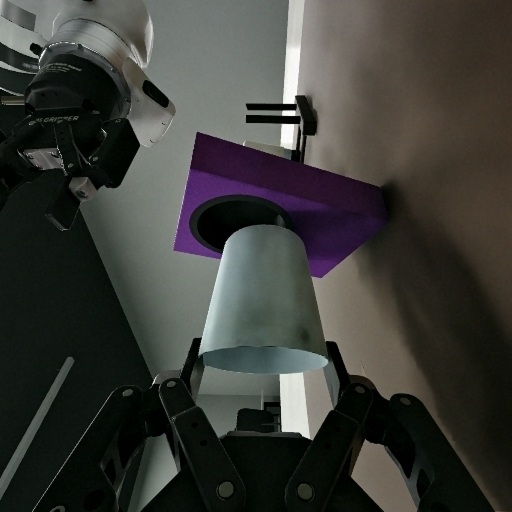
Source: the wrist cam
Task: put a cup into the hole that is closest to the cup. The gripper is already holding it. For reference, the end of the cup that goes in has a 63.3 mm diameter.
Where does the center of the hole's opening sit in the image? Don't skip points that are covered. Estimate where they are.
(241, 230)
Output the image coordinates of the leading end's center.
(264, 245)
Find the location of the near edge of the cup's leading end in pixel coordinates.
(266, 222)
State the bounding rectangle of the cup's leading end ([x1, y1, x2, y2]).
[228, 222, 301, 263]
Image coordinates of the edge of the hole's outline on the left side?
(197, 229)
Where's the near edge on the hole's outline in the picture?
(240, 200)
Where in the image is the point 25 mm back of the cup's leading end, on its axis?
(264, 275)
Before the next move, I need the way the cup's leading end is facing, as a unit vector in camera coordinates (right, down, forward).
[0.03, -0.85, 0.52]
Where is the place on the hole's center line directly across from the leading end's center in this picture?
(241, 239)
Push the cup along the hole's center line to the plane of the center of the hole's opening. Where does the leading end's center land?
(264, 236)
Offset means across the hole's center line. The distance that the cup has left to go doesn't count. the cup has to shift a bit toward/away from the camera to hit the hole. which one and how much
toward, 6.2 mm
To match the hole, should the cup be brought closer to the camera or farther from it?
Closer
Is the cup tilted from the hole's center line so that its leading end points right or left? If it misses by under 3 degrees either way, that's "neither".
neither
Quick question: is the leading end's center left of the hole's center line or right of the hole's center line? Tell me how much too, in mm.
17.2 mm right
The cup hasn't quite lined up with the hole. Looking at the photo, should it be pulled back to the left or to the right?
It should be pulled back to the left.
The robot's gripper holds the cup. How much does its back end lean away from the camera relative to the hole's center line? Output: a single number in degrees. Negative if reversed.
0
